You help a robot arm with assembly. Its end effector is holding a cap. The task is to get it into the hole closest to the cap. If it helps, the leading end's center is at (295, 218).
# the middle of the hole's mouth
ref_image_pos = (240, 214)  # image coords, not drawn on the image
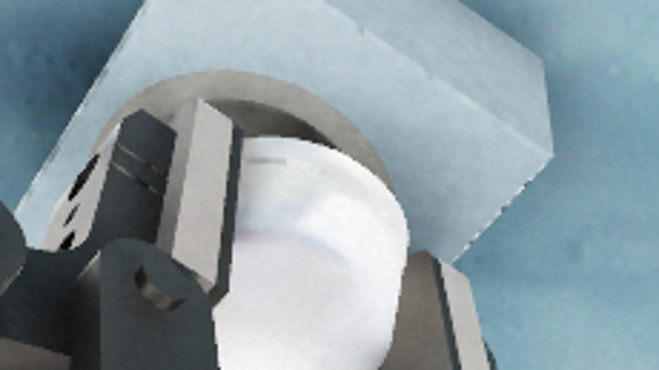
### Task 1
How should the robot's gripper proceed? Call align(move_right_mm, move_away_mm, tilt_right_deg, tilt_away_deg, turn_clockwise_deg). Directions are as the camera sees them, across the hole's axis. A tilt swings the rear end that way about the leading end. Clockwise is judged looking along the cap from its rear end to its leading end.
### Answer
align(-7.3, 4.8, 1, -12, 0)
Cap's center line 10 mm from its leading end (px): (281, 273)
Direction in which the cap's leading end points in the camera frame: [0.18, -0.71, 0.69]
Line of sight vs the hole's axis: 34°
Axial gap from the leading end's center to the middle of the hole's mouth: 5 mm
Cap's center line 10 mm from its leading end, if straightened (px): (285, 261)
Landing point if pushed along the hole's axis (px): (299, 199)
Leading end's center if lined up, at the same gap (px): (234, 232)
